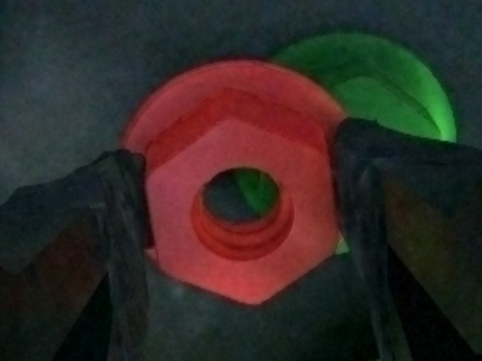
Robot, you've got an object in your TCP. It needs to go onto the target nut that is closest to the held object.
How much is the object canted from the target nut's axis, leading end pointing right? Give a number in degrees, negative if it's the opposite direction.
-0.4
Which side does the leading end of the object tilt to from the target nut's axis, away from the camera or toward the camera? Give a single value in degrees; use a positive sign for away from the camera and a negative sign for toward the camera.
-4.0
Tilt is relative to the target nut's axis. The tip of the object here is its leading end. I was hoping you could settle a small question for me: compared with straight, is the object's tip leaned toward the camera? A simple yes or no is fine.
Yes
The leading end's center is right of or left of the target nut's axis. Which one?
Left
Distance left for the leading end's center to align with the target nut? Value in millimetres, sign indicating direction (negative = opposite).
-15.7
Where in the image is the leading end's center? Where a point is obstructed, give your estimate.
[239, 175]
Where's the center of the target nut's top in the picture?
[351, 167]
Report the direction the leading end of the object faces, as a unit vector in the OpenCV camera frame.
[-0.01, -0.32, 0.95]
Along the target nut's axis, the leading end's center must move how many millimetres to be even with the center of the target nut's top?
1.5 mm
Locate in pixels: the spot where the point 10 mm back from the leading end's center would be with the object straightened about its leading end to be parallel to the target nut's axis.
[240, 200]
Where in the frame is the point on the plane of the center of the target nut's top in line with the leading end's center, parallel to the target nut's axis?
[239, 172]
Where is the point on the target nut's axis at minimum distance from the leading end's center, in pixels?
[353, 170]
